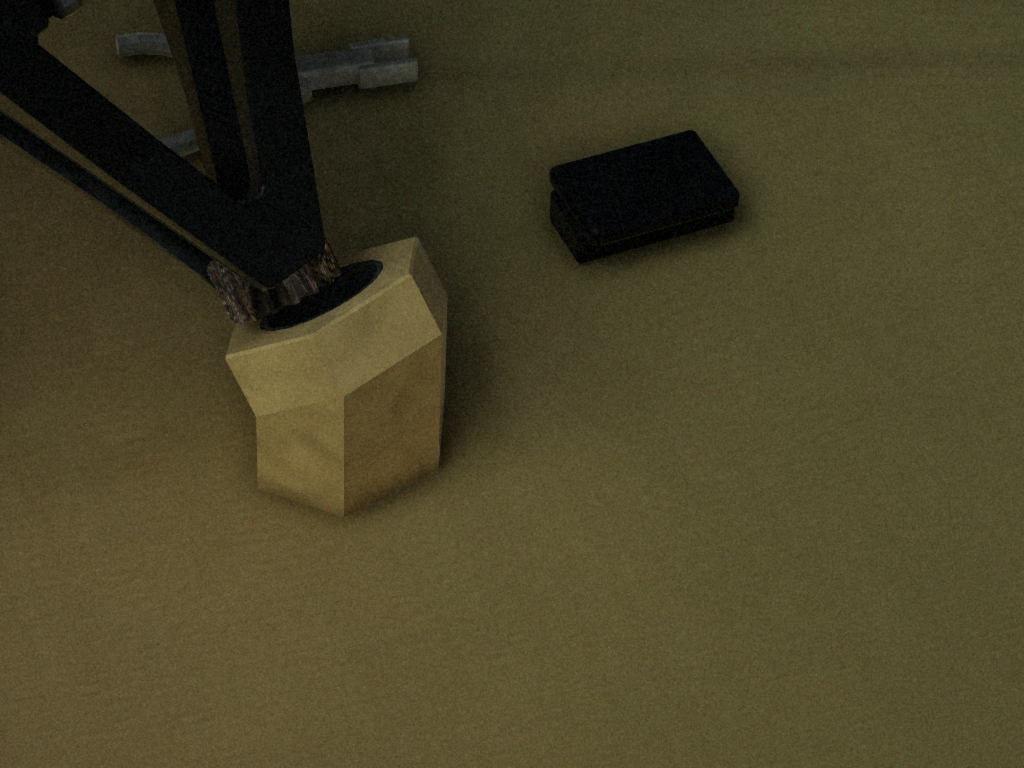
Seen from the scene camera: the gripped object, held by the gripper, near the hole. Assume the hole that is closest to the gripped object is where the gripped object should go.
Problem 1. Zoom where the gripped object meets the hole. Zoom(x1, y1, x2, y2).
zoom(160, 210, 430, 480)
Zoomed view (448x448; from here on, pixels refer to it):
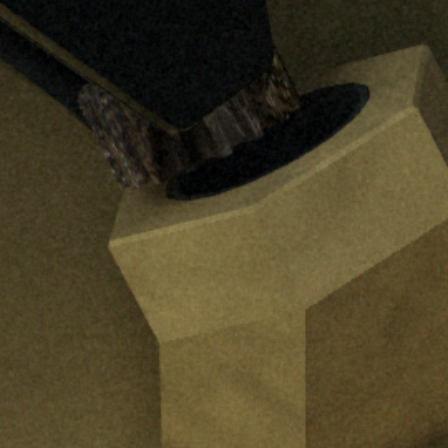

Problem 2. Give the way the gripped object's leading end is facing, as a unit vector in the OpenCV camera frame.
[0.42, 0.88, 0.22]

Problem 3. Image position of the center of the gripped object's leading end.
(210, 143)

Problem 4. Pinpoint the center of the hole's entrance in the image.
(267, 141)

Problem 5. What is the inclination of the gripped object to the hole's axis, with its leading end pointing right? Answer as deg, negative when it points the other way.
-2

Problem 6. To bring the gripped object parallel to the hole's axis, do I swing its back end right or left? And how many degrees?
2 deg left

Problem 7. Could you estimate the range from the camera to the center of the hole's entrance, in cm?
64.0 cm

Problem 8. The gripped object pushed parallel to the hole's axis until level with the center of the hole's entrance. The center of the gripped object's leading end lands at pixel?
(222, 167)

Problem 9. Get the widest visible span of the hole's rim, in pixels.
206

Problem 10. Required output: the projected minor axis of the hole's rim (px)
52

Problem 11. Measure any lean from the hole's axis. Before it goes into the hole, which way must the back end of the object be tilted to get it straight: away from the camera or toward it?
The back end must be tilted 5° toward the camera.
